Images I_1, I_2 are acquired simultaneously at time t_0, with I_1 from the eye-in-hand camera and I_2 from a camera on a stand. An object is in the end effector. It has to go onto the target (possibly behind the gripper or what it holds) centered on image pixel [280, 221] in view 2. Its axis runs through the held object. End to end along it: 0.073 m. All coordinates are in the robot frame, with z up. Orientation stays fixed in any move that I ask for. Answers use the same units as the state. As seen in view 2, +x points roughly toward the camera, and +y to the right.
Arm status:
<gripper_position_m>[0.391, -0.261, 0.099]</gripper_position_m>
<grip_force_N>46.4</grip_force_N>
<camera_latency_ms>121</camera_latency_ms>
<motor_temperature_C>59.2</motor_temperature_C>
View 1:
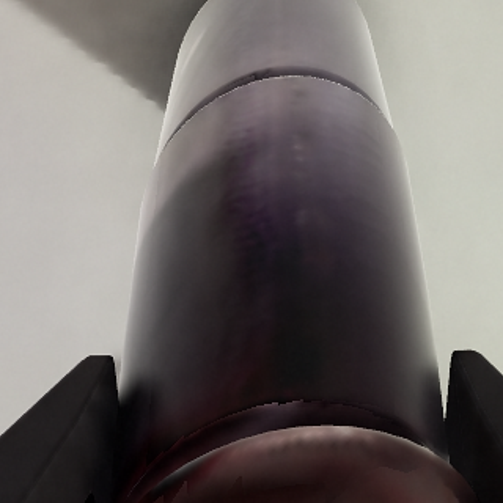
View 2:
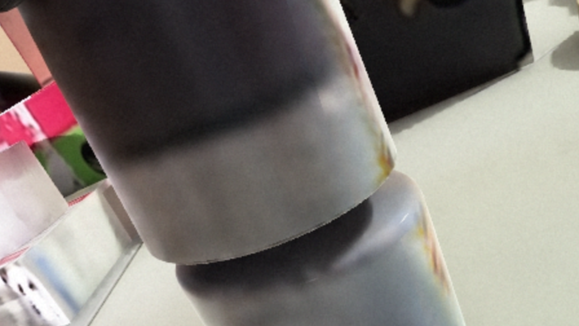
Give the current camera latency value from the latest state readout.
121 ms
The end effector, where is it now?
[0.391, -0.261, 0.099]
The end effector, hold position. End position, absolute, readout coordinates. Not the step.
[0.391, -0.261, 0.099]
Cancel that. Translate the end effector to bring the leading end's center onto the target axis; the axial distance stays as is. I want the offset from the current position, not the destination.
[0.001, 0.001, 0.000]
